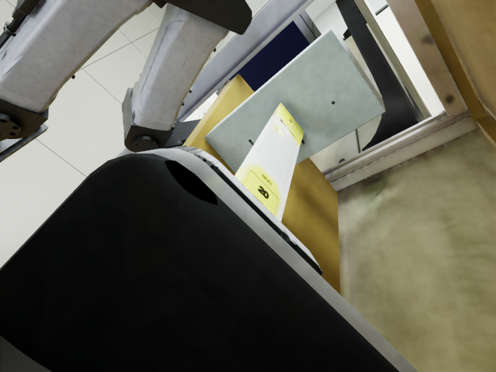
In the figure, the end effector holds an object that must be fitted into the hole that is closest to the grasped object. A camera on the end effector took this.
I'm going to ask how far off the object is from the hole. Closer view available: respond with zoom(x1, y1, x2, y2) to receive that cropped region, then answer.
zoom(210, 60, 340, 190)
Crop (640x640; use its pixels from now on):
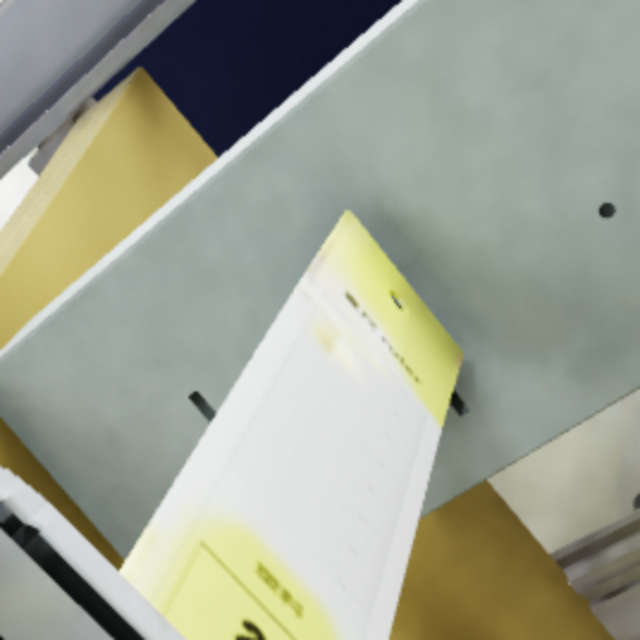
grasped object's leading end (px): (405, 284)
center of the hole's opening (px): (410, 344)
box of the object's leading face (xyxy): [345, 211, 464, 354]
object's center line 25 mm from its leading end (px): (389, 324)
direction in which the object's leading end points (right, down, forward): [0.25, -0.50, 0.83]
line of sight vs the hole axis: 25 degrees
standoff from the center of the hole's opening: 6.0 mm
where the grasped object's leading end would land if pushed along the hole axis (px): (410, 273)
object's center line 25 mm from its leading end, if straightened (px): (384, 333)
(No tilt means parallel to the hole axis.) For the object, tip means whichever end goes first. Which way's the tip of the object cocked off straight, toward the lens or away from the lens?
Away
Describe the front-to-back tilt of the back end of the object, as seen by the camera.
Leaning toward the camera
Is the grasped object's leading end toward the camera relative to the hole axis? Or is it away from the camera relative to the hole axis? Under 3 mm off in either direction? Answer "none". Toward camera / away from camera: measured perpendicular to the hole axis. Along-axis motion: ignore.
toward
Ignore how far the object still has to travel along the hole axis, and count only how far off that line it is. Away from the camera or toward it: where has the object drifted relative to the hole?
Toward it
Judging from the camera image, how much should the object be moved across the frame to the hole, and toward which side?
5.7 mm toward the right
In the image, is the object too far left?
Yes
